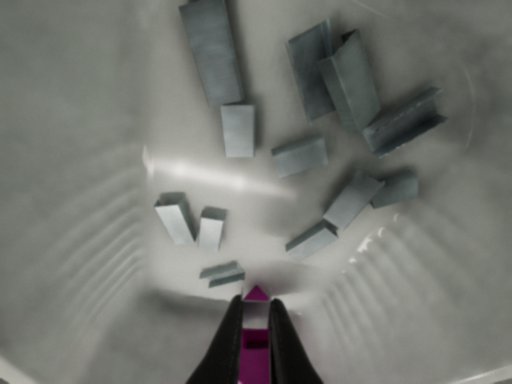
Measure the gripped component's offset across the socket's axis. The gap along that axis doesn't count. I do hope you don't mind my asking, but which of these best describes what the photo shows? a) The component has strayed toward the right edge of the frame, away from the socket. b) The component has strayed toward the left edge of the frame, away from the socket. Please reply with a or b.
a

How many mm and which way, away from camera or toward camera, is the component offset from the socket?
3 mm toward the camera.

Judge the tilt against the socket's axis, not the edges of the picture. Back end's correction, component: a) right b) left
b

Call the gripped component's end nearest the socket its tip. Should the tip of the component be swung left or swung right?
It should be swung right.

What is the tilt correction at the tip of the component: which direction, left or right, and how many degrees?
Right, 5°

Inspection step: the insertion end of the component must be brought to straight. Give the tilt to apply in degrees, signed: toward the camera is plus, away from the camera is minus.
2°

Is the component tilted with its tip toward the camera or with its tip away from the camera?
It's tilted 2° with its tip away from the camera.

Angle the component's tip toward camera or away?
toward
